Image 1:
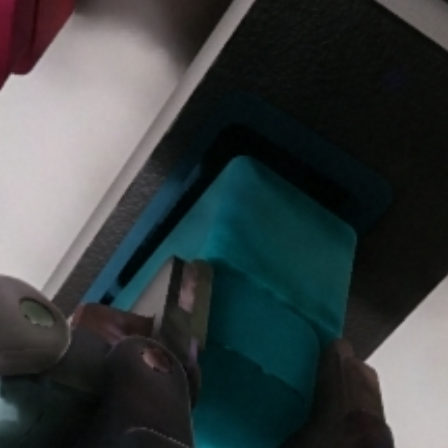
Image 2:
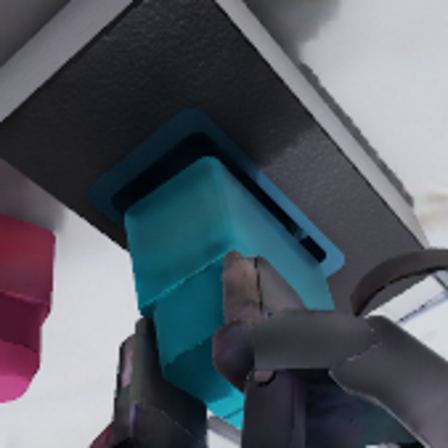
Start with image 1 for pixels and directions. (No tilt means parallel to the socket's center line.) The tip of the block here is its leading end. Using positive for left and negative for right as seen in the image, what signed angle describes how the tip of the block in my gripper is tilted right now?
-3°

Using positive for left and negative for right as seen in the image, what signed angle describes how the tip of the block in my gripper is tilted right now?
-3°

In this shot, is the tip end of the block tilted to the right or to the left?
It's tilted to the right.

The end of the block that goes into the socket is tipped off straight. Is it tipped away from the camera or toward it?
toward

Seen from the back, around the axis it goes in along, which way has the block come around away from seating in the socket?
Clockwise

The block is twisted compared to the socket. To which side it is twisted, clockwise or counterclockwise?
Clockwise

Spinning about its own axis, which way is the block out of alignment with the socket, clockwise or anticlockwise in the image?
It's out clockwise.

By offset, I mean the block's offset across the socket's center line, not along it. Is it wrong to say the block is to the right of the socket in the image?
No
